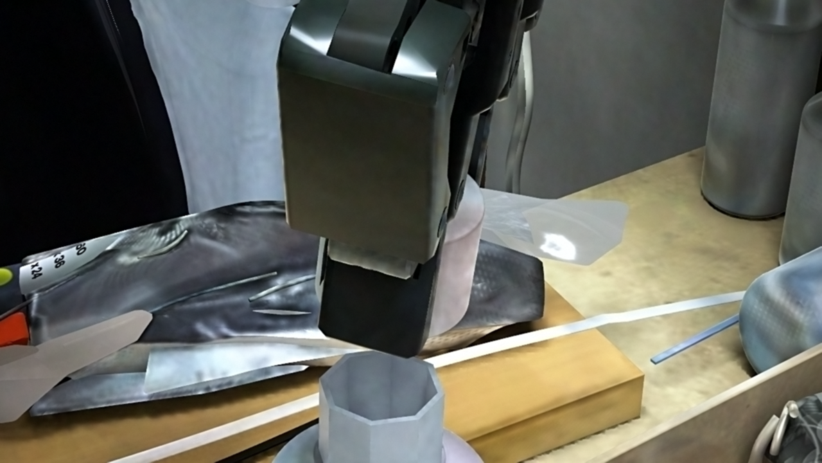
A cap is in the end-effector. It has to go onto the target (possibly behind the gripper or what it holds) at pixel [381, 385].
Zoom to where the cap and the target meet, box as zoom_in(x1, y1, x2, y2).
zoom_in(200, 183, 480, 463)
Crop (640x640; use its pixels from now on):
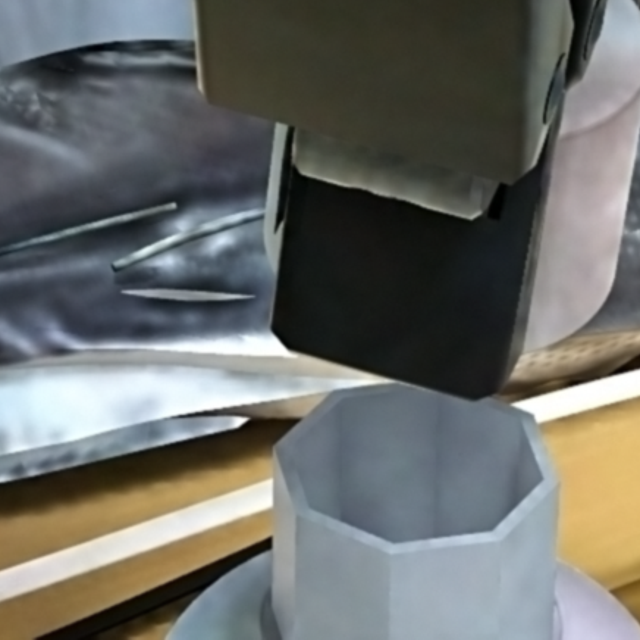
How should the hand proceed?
Tilt the cap's top 5° to the left and 3° further from the camera, pivoting on its lower end. Shift the cap 1.6 mm to the left and 2.4 mm nearer to the camera. Then push it straight on.
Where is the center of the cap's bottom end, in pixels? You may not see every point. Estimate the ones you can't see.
(439,248)
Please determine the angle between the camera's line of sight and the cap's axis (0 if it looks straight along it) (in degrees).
51°
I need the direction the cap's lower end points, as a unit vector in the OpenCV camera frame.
[-0.12, 0.79, 0.60]
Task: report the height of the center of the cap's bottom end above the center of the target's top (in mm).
23.1 mm
